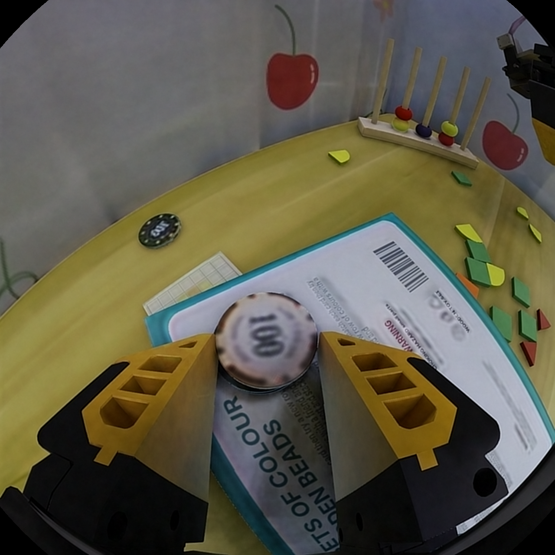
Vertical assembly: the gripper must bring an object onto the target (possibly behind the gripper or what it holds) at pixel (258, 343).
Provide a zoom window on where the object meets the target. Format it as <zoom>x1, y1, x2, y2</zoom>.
<zoom>200, 240, 400, 440</zoom>
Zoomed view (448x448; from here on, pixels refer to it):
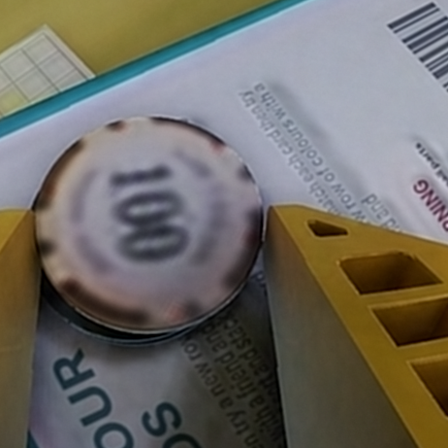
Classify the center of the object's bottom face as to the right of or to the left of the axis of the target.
Right
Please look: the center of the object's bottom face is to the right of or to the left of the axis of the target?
Right
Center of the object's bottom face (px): (148,221)
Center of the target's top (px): (130,232)
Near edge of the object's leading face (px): (165,332)
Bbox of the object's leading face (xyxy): [37, 124, 261, 333]
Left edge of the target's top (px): (23,244)
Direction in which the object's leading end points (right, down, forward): [0.01, 0.56, 0.83]
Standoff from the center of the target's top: 5 mm
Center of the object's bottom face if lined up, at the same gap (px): (128,223)
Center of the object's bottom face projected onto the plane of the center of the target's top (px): (149,230)
